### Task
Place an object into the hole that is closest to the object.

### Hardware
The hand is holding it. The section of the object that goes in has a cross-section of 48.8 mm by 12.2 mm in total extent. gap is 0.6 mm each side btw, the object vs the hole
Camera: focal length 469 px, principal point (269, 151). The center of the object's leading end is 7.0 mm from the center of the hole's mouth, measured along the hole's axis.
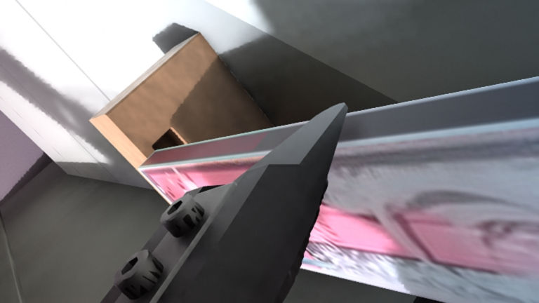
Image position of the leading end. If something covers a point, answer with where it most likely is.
(185, 200)
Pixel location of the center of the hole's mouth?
(198, 177)
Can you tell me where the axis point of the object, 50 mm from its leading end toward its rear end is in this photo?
(244, 203)
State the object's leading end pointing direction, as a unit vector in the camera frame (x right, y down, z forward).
[-0.55, 0.06, 0.83]
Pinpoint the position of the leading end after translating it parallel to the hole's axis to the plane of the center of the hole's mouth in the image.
(179, 198)
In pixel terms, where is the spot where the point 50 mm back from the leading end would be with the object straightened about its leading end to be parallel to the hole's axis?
(239, 211)
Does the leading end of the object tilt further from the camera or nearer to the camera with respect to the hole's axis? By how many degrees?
Nearer, 1 degree
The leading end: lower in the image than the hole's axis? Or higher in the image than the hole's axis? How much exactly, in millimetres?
Lower, 10.8 mm
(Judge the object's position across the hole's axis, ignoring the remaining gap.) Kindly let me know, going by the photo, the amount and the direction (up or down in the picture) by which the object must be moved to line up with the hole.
Up, 10.8 mm
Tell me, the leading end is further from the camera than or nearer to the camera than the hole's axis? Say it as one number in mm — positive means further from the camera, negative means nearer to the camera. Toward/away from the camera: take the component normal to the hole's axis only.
-7.2
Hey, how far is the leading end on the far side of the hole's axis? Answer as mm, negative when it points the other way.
-7.2
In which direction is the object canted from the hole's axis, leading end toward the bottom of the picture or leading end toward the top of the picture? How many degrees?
Down, 3 degrees
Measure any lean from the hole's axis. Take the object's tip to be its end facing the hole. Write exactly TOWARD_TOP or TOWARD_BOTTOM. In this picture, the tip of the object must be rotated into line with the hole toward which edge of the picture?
TOWARD_TOP
